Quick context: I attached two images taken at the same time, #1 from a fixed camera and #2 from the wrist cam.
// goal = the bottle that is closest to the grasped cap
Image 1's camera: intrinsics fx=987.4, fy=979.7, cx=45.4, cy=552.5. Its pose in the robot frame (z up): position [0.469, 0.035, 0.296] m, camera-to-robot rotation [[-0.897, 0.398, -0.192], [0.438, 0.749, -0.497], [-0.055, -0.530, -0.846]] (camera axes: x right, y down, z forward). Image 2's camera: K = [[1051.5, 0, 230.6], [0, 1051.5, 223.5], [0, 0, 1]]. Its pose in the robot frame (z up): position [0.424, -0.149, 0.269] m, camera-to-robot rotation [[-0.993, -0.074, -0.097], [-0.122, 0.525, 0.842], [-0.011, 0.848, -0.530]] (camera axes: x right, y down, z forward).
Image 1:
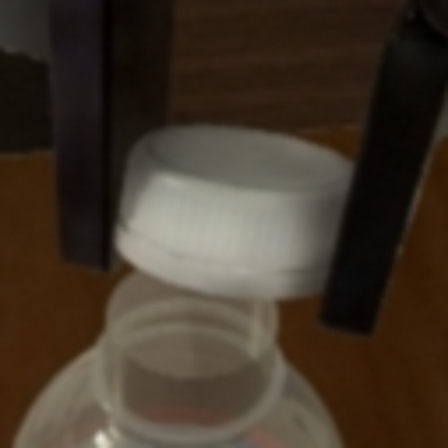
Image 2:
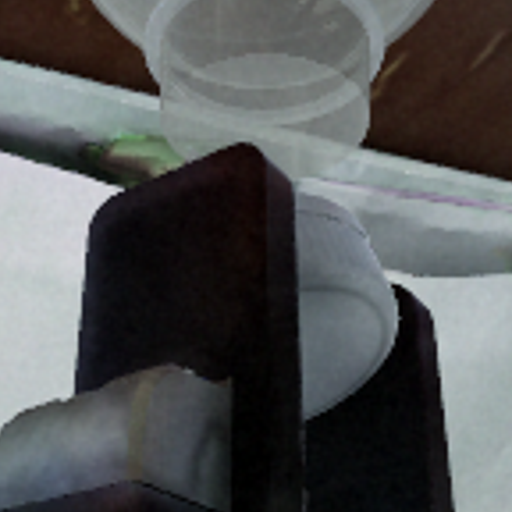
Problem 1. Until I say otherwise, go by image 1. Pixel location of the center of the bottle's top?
(191, 314)
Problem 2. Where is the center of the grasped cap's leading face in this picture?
(227, 252)
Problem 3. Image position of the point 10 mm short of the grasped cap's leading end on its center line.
(244, 171)
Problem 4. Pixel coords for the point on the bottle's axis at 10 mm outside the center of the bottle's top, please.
(196, 260)
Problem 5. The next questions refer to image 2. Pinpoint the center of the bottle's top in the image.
(264, 123)
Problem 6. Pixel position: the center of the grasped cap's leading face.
(249, 284)
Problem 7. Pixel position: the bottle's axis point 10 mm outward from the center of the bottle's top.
(265, 194)
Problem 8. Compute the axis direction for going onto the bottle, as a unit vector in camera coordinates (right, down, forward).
[0.01, -0.85, 0.53]
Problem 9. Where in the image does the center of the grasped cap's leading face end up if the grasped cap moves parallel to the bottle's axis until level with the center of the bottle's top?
(250, 160)
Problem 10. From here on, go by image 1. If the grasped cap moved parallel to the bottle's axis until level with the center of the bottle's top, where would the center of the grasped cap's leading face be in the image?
(215, 350)
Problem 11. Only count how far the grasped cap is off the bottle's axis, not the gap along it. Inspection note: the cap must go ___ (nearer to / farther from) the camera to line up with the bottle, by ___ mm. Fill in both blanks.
Farther from, 7 mm
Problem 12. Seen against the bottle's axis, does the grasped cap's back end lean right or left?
right
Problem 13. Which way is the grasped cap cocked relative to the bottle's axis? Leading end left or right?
left
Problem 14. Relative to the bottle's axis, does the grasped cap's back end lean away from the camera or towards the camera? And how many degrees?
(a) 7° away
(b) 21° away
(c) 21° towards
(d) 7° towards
b
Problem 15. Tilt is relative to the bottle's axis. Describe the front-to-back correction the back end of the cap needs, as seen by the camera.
Leaning toward the camera
